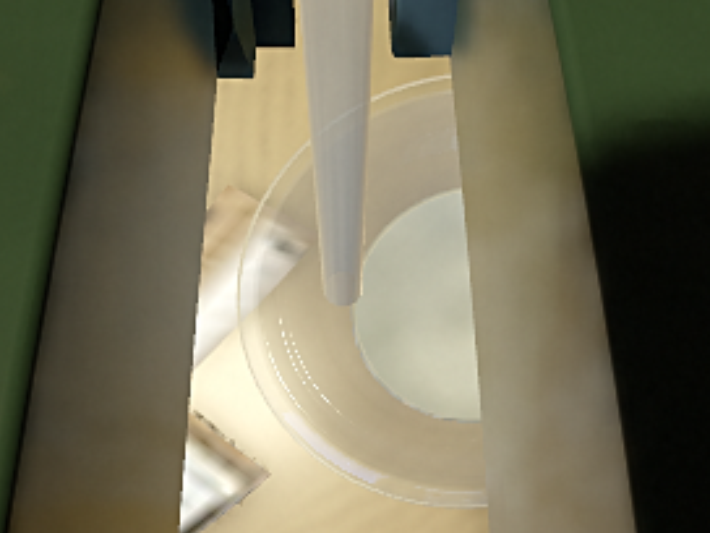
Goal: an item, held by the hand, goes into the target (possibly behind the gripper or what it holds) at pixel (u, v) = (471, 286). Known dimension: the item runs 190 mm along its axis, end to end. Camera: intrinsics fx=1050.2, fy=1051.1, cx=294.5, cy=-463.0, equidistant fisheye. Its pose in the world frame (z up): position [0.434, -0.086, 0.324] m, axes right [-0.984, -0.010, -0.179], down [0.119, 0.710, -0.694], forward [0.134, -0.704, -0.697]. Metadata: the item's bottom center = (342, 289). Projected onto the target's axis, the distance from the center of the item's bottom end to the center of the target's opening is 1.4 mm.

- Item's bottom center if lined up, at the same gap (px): (471, 285)
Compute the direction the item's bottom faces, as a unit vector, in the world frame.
[0.13, 0.18, -0.98]
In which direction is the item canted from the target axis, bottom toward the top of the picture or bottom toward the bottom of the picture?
Down
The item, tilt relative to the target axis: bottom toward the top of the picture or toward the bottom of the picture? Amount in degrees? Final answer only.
Down, 10°
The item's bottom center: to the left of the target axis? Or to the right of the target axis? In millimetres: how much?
Left, 24 mm
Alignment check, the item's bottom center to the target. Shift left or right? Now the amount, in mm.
Right, 24 mm
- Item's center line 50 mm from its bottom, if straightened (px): (294, 268)
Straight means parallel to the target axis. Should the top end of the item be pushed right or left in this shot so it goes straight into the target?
Left.
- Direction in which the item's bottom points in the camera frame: [0.04, 0.82, 0.57]
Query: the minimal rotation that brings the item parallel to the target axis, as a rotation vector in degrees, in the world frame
[-10, 8, 0]
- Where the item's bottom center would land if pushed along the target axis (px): (343, 289)
